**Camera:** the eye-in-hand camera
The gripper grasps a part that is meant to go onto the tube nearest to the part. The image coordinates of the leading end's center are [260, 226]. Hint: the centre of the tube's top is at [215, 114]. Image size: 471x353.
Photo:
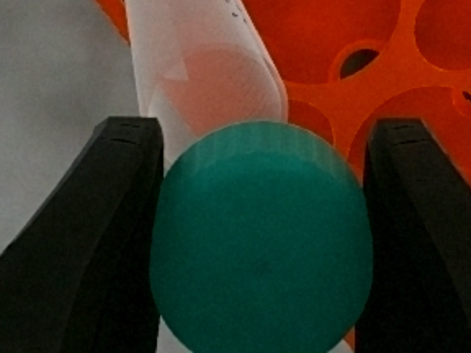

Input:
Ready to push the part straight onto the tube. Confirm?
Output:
No. Tilt the part's rear end 5° right and 9° farther from the camera, pivoting on its leading end. Shift the part 1.2 mm left and 4.4 mm closer to the camera. Then slide it straight on.

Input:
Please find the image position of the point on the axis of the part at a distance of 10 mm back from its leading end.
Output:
[261, 265]

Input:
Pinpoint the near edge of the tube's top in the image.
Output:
[195, 45]

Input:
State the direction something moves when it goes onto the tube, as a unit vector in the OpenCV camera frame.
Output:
[-0.17, -0.17, 0.97]

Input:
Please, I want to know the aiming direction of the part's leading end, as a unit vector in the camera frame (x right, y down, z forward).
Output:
[-0.04, -0.04, 1.00]

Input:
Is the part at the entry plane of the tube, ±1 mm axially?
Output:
No

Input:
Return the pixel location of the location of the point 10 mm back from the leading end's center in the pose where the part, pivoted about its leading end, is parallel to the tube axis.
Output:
[275, 278]

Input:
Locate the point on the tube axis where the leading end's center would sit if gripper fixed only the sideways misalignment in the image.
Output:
[236, 190]

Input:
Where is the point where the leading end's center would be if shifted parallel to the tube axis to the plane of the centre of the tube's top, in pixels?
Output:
[236, 145]
